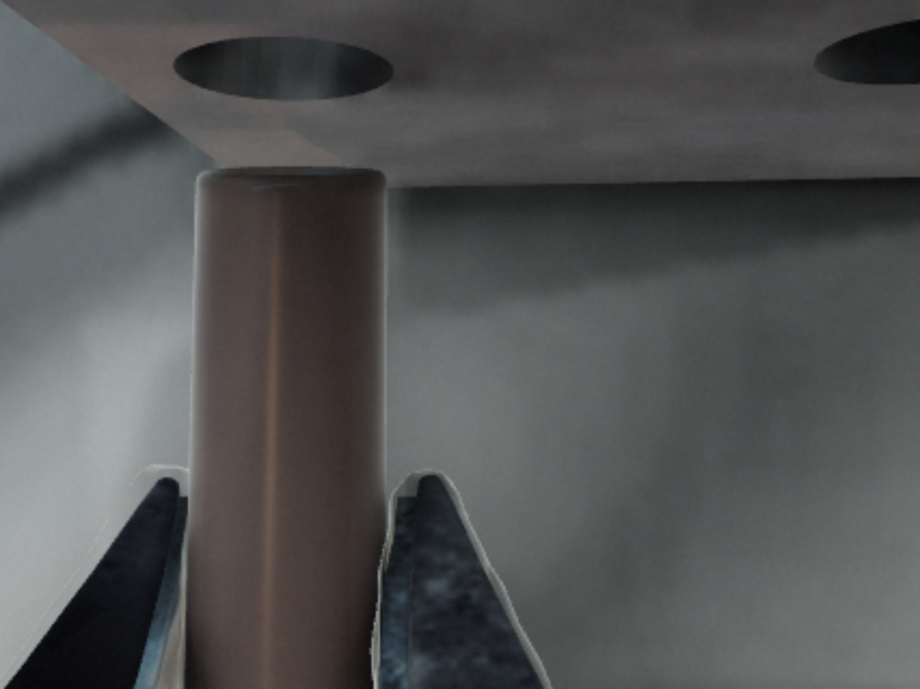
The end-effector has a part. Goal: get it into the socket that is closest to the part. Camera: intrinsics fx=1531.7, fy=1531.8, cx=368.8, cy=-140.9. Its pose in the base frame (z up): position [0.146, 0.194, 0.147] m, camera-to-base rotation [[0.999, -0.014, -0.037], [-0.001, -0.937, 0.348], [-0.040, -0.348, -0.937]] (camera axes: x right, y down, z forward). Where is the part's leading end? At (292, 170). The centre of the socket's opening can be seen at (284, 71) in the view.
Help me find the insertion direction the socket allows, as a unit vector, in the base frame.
[0.00, 1.00, 0.00]
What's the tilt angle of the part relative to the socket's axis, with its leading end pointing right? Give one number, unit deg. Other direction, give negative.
-0.3
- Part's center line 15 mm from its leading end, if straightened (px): (288, 422)
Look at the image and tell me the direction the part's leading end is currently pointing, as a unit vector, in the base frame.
[0.01, 0.98, 0.19]
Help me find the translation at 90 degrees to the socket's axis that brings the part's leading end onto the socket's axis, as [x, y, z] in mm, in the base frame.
[-0.4, 0.0, 2.2]
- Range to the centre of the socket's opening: 9.8 cm
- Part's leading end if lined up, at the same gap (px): (283, 164)
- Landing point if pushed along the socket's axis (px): (294, 78)
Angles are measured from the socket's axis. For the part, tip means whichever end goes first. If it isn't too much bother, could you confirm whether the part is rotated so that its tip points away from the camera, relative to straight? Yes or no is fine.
No
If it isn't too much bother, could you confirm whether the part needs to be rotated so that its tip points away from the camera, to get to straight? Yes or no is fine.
Yes
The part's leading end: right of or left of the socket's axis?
Right
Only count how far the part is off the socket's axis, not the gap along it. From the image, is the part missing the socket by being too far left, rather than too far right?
No
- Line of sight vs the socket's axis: 77.5 degrees
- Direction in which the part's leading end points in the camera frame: [0.00, -0.99, 0.16]
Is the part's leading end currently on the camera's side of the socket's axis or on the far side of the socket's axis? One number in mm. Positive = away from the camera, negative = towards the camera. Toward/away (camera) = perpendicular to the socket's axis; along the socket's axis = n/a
2.1
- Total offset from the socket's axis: 2.2 mm
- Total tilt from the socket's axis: 10.9 degrees
